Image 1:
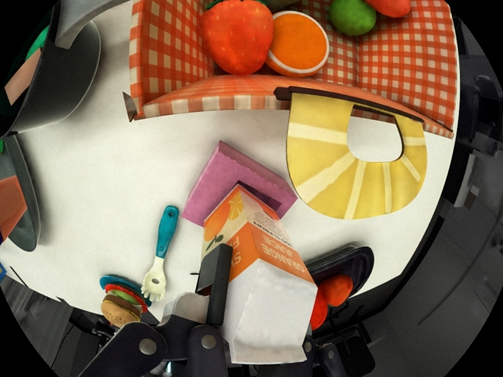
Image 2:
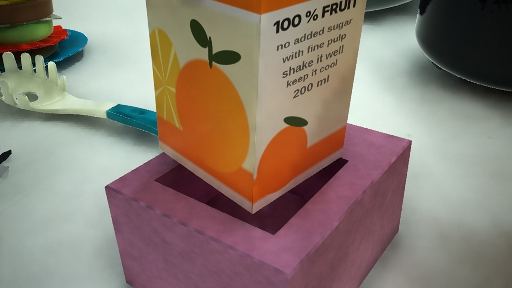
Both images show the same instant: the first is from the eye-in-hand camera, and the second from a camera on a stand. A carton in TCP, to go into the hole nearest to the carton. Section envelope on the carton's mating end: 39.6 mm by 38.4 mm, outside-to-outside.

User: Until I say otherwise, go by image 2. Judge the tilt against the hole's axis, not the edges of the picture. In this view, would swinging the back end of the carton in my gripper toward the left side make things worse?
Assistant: No
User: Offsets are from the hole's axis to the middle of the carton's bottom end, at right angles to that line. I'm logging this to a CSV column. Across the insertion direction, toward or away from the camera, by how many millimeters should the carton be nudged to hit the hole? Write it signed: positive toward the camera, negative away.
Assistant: 5.0
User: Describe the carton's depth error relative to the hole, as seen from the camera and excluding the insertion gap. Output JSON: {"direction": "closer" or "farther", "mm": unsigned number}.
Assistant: {"direction": "farther", "mm": 5.0}
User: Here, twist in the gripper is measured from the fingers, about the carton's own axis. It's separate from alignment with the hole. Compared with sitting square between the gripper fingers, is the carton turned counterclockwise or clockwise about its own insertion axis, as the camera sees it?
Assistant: Clockwise
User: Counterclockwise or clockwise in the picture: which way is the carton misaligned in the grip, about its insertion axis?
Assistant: clockwise
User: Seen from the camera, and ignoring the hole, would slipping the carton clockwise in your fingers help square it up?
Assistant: No
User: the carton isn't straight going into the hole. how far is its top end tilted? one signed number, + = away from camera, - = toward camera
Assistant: -3.2°
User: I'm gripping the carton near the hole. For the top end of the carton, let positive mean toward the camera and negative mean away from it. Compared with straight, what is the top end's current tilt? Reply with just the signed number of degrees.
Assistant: 3.2
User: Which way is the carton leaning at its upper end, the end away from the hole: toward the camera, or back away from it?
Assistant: Toward the camera
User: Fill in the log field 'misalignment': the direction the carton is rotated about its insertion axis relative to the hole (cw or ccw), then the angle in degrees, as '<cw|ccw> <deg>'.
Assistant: cw 8.8
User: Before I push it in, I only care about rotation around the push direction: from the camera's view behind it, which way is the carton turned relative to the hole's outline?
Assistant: Clockwise
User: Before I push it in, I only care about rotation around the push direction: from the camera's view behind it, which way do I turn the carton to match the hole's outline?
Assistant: Counterclockwise
